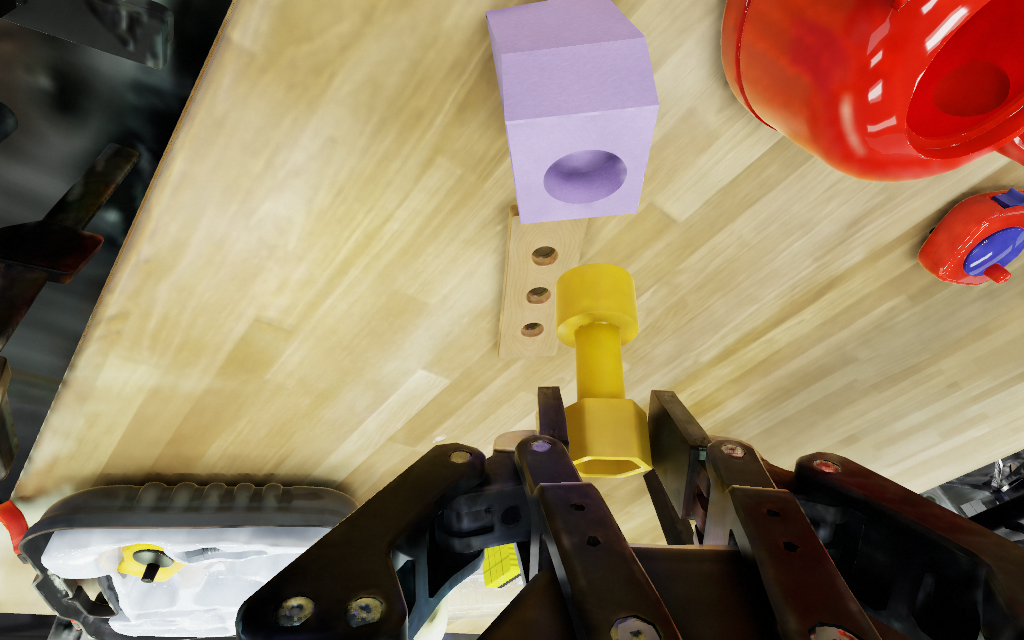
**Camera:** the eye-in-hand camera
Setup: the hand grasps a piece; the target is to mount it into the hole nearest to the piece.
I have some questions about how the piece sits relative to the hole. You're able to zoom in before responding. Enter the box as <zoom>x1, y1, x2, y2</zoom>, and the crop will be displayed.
<zoom>200, 70, 710, 580</zoom>
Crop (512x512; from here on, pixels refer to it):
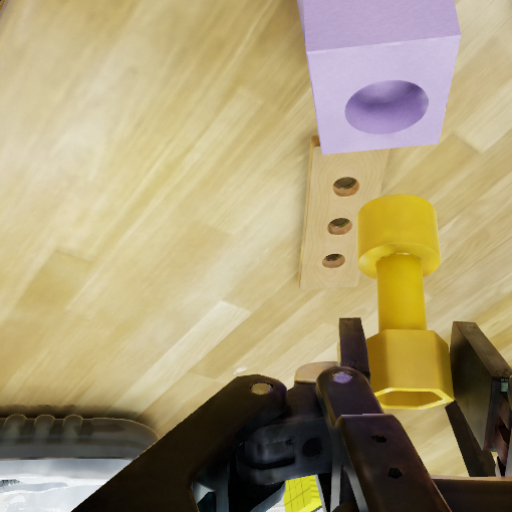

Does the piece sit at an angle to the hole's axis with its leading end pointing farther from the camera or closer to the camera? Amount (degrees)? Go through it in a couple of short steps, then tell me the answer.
If it were straight, the piece would be seen about 64° from end-on
It's seen about 57° from end-on
Its tail end leans 64 - 57 = 7° closer to the camera, so its leading end points farther from the camera
Final answer: 7° farther

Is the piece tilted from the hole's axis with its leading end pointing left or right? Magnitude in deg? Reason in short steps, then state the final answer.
Leading end at [395, 216]
50 mm back along its center line: [404, 348]
If it were straight, that would be at [411, 353]
The difference has a component of 7.1 px left
At about 3.15 px/mm, that's 7.1 / 3.15 = 2.3 mm
Its tail end leans asin(2.3 / 50) = 3° that way, so its leading end points right
Final answer: 3° right

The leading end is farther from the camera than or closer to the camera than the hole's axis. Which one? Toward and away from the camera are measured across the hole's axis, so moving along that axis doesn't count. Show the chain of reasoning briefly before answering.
Leading end at [395, 216], hole at [386, 109]
Gap along the axis ≈ 35.6 mm
Pushed straight in, it lands at [386, 134]
Its miss has a component of 25.4 px farther from the camera
Scale that way ≈ 1.6 px/mm
Offset = 25.4 / 1.6 = 15.9 mm
Final answer: Farther

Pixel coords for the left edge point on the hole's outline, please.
[344, 115]

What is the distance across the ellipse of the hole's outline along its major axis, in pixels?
85

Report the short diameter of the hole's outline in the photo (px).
53

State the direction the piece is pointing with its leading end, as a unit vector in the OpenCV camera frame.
[0.03, -0.87, 0.49]

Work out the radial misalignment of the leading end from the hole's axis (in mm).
15.9
